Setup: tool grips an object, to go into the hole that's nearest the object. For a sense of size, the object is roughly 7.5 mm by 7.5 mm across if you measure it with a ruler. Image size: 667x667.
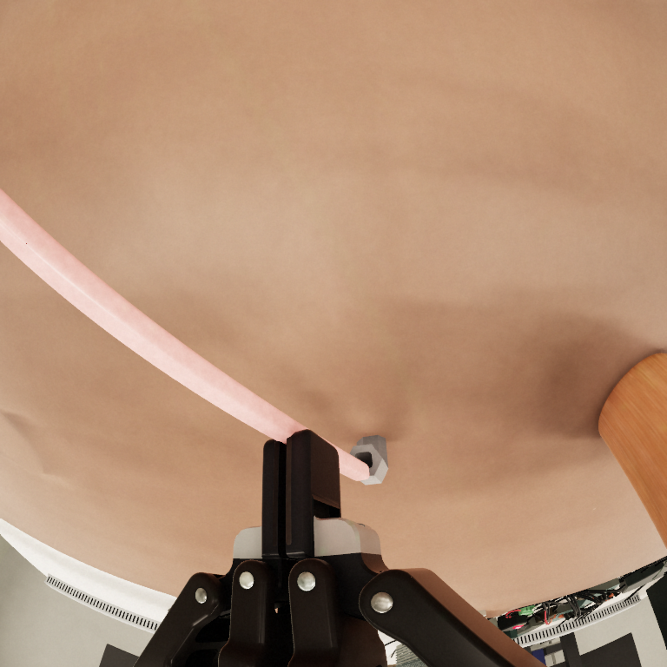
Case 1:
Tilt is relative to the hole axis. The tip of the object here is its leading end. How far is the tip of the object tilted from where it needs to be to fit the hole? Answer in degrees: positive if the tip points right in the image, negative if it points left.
+13°

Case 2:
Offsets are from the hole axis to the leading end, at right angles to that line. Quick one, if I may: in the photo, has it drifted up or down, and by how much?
Down, 6.3 mm

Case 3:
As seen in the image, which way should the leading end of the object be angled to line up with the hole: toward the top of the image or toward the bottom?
top
